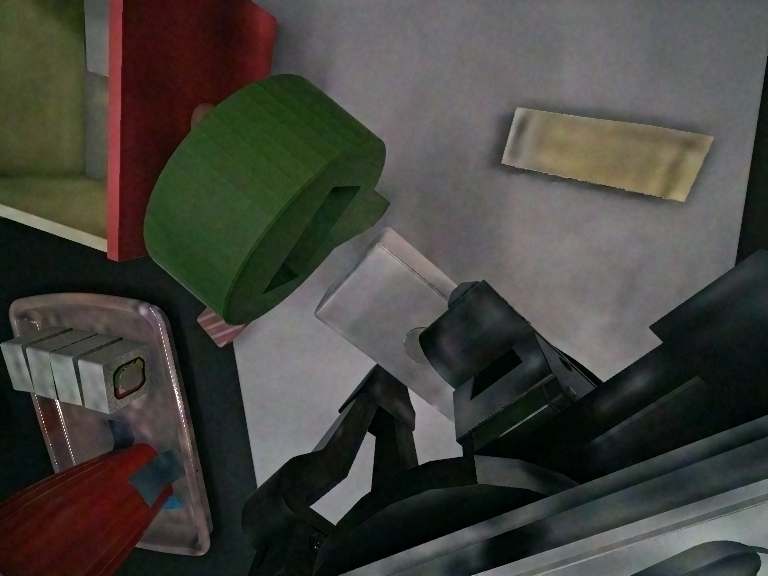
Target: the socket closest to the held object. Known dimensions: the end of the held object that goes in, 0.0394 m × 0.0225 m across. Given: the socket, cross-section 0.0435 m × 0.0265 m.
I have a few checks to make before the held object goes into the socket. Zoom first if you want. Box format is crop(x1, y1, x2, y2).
crop(200, 110, 460, 370)
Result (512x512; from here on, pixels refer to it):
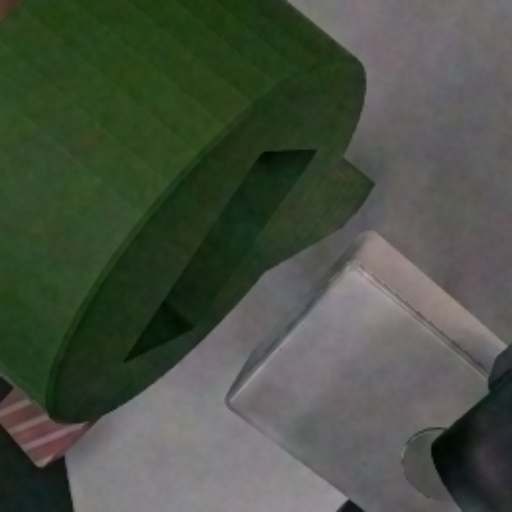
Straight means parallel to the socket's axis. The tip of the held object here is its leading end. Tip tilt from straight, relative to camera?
13° toward the camera.
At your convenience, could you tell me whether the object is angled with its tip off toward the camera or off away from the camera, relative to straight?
Toward
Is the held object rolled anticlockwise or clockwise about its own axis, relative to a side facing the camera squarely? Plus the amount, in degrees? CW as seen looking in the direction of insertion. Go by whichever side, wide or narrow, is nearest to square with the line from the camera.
Anticlockwise, 24°
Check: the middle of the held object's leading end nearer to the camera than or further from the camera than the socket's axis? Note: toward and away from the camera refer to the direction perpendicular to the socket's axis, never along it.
Further
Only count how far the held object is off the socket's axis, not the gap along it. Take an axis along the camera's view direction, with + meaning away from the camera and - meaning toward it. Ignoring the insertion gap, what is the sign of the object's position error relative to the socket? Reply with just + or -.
+
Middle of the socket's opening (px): (223, 253)
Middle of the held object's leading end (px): (293, 311)
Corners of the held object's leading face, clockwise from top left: (365, 222), (350, 257), (218, 403), (248, 353)
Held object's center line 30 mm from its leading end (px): (410, 407)
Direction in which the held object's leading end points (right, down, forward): [-0.76, -0.63, -0.19]
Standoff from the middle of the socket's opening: 0.0134 m
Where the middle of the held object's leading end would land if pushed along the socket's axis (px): (240, 266)
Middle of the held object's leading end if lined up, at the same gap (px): (282, 303)
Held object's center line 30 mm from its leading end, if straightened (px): (413, 412)
